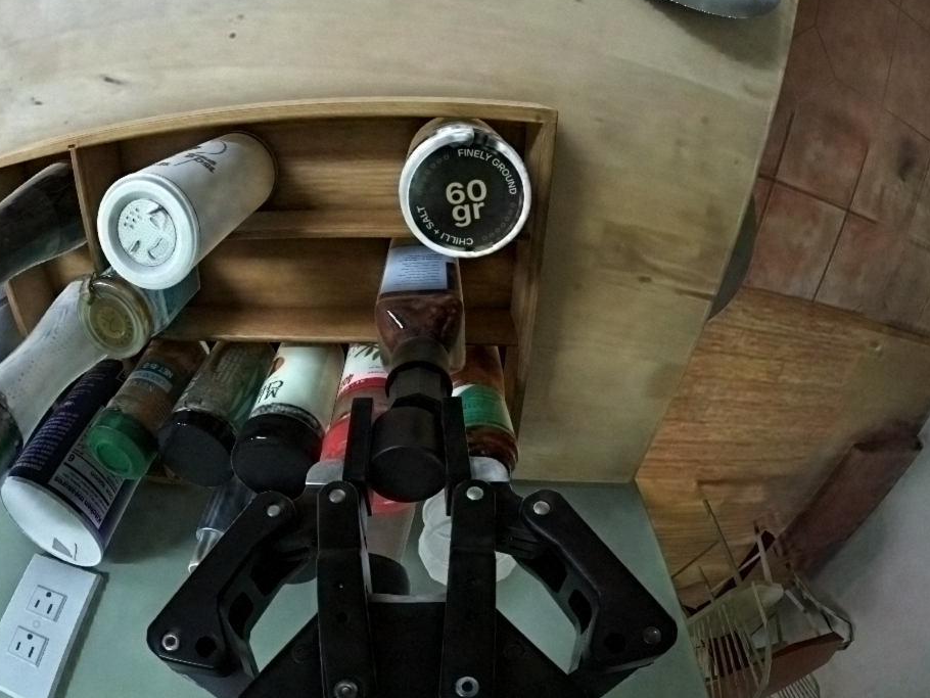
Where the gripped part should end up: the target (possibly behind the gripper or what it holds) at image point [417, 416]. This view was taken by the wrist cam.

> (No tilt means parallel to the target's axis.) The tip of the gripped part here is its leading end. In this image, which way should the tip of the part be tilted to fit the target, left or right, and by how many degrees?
Right, 2 degrees

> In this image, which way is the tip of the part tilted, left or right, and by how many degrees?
Left, 2 degrees

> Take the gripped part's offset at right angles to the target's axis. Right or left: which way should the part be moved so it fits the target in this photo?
right

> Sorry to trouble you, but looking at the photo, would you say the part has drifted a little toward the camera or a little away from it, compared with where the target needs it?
away
